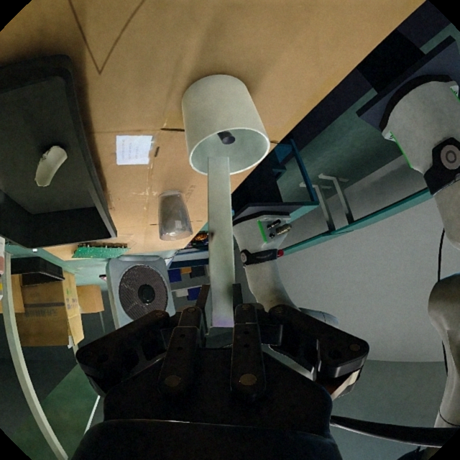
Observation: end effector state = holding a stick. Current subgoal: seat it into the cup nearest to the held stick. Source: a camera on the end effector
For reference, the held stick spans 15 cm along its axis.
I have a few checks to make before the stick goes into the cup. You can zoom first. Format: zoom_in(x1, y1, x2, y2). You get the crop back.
zoom_in(100, 30, 310, 240)
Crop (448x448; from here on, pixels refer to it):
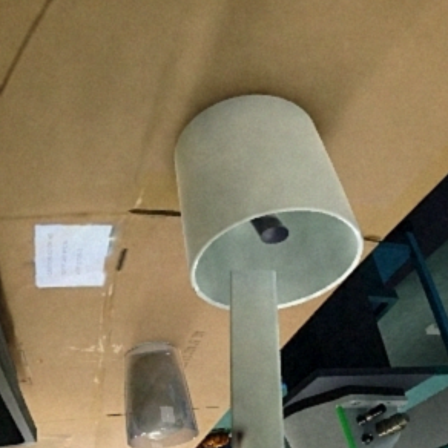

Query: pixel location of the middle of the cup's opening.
(278, 267)

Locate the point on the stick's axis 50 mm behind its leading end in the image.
(254, 376)

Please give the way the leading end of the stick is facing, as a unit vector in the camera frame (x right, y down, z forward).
[-0.04, -0.97, 0.24]

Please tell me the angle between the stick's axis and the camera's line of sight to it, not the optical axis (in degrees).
56.1°

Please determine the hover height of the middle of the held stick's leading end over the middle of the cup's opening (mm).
5.1 mm

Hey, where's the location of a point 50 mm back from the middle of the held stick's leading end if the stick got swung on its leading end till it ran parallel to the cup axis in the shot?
(276, 373)

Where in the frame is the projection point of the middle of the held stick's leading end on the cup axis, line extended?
(280, 276)

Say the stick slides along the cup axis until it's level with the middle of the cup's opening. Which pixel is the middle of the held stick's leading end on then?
(250, 262)

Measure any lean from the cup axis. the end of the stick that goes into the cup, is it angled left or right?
right

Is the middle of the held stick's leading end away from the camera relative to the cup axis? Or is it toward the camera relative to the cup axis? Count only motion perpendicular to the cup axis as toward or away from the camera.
Toward

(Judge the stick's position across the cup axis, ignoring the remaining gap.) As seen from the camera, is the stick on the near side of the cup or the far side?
near

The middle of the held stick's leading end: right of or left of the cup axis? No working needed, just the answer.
Left

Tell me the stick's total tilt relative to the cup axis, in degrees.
10.2°
